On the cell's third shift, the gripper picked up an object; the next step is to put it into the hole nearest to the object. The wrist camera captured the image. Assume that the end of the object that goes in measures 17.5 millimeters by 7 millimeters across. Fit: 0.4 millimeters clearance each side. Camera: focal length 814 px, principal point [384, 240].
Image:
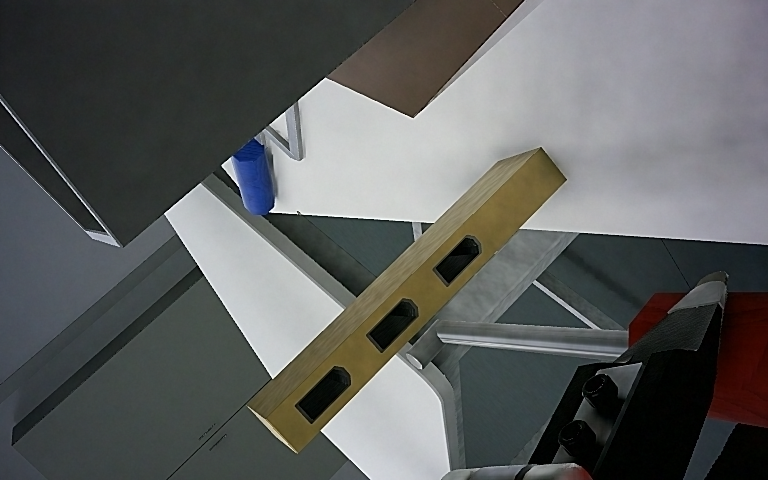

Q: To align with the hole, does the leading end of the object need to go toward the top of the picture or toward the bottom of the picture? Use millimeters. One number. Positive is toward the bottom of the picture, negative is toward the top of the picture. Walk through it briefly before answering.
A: Leading end at [426, 342], hole at [394, 323]
Gap along the axis ≈ 20.4 mm
Pushed straight in, it lands at [404, 338]
Its miss has a component of 13.5 px toward the bottom of the picture
Scale that way ≈ 2.88 px/mm
Offset = 13.5 / 2.88 = 4.7 mm
So: -4.7
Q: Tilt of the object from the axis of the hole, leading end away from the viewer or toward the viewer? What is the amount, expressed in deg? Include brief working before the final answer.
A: If it were straight, the object would be seen about 23° from end-on
It's seen about 28° from end-on
Its back end leans 28 - 23 = 5° away from the viewer, so its leading end points toward the viewer
So: Toward, 5°
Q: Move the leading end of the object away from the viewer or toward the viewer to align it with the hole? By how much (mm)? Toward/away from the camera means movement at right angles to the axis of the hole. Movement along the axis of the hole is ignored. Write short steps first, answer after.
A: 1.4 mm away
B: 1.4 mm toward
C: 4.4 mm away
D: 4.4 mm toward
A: Leading end at [426, 342], hole at [394, 323]
Gap along the axis ≈ 20.4 mm
Pushed straight in, it lands at [404, 338]
Its miss has a component of 11.8 px away from the viewer
Scale that way ≈ 2.69 px/mm
Offset = 11.8 / 2.69 = 4.4 mm
So: D
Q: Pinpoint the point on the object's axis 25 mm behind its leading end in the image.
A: [465, 346]
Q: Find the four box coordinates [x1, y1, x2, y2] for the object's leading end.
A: [404, 320, 446, 366]
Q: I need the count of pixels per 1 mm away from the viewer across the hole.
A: 2.7
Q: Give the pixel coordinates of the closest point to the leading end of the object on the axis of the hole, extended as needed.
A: [415, 326]
